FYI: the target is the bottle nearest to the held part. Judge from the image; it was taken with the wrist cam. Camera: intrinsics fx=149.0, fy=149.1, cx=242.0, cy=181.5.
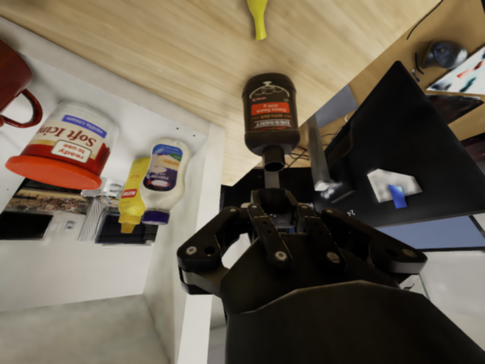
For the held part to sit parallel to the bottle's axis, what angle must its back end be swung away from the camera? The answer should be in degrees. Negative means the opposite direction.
-14

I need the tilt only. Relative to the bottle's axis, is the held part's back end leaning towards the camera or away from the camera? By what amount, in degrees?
14° away

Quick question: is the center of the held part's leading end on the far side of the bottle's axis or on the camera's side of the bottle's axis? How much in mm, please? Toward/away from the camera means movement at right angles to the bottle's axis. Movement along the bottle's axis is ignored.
Can't tell exactly from this view: probably between 6 mm to the camera's side and 5 mm to the far side. I'd look again from closer, or from another side.

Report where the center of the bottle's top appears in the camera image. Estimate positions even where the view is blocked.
[273, 167]

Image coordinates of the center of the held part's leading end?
[271, 189]

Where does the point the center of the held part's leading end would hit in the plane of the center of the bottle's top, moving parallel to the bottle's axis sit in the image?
[269, 167]
